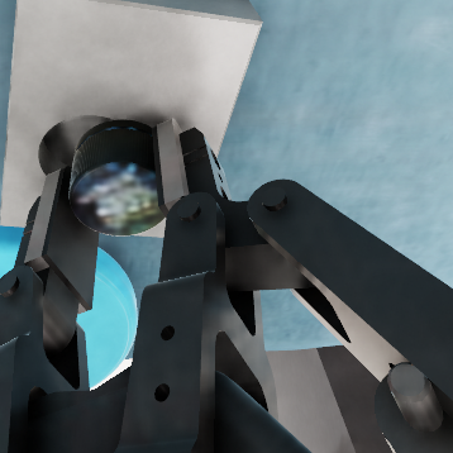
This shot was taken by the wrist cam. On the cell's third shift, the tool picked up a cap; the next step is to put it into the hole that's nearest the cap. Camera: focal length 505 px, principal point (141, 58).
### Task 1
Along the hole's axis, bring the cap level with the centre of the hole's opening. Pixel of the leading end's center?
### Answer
(122, 156)
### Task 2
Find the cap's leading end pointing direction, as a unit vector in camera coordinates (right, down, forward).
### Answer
[-0.06, -0.49, 0.87]
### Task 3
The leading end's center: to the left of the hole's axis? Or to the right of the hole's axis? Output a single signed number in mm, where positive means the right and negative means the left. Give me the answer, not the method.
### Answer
10
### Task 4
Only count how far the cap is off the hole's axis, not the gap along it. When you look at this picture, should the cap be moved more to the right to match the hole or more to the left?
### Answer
left
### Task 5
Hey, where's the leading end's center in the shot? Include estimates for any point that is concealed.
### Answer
(122, 157)
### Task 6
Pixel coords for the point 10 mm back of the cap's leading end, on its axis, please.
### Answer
(123, 179)
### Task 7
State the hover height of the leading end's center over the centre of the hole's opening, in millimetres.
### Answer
1 mm
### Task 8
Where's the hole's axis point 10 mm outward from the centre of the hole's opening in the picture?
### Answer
(90, 180)
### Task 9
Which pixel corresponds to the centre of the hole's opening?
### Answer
(91, 157)
